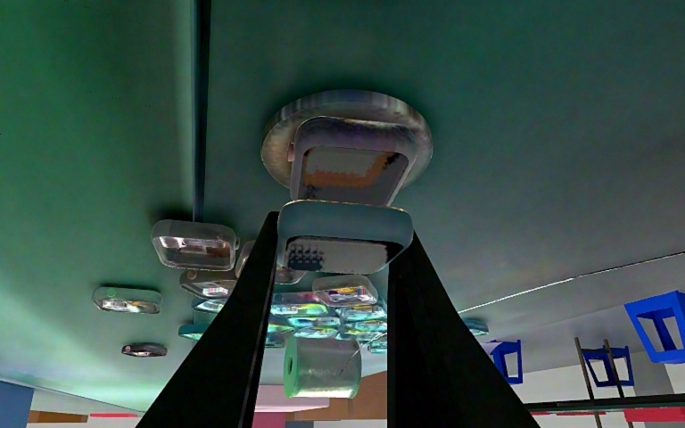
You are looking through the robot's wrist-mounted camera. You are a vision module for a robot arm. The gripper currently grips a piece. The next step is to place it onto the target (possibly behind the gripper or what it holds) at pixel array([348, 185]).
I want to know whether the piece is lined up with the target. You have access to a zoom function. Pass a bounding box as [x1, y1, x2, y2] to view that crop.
[230, 100, 450, 320]
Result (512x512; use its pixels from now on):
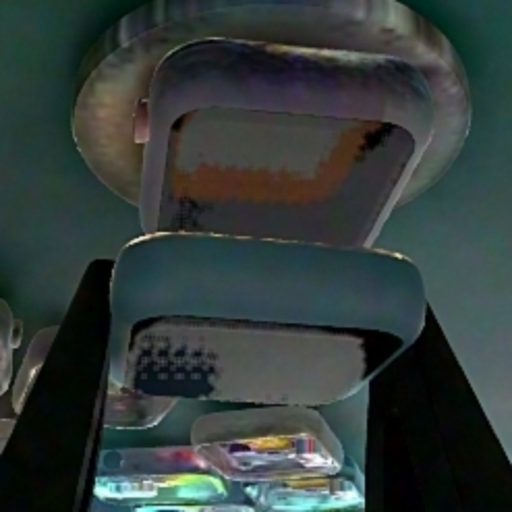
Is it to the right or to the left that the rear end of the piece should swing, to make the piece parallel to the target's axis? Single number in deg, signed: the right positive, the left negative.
+2
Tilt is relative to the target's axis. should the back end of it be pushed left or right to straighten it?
right
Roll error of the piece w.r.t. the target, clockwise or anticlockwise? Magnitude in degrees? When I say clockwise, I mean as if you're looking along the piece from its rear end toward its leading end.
1° clockwise
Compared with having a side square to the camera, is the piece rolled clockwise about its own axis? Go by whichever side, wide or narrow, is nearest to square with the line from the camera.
Yes
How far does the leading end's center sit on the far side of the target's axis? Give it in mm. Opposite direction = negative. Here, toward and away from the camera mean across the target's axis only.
0
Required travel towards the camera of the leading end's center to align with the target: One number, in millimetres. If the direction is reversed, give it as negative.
0
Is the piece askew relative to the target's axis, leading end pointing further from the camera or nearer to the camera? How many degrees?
6° nearer
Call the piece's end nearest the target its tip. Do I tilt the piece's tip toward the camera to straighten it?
No.
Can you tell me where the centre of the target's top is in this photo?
(275, 199)
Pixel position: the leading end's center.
(252, 300)
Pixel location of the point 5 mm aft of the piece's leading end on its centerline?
(251, 337)
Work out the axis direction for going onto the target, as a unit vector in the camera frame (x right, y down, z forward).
[-0.01, -0.89, 0.46]
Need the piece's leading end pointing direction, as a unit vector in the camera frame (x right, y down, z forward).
[0.02, -0.93, 0.36]
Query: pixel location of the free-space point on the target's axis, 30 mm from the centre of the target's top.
(279, 406)
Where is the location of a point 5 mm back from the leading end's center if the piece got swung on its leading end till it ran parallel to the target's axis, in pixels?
(253, 335)
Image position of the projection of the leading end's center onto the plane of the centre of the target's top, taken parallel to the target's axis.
(252, 200)
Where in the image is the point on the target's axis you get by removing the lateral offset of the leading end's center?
(277, 299)
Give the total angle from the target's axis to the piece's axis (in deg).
6
